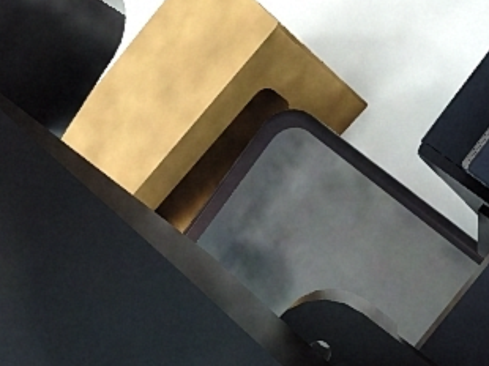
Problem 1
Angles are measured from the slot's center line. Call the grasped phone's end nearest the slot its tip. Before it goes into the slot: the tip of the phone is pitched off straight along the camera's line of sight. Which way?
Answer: Toward the lens
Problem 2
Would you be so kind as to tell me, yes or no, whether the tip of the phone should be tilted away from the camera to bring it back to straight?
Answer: Yes
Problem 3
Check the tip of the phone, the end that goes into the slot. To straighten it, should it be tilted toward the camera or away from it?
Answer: Away from it
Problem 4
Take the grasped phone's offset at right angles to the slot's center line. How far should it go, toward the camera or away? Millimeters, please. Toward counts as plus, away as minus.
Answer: -1.1 mm
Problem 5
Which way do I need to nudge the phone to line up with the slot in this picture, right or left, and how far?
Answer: Left, 4.2 mm
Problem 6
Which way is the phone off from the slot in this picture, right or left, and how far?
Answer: Right, 4.2 mm
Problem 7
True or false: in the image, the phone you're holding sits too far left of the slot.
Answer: False
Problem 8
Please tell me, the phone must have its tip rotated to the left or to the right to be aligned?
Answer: To the right.
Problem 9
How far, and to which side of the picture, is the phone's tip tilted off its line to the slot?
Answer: 9° to the left
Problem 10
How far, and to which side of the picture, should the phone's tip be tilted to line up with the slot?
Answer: 9° to the right
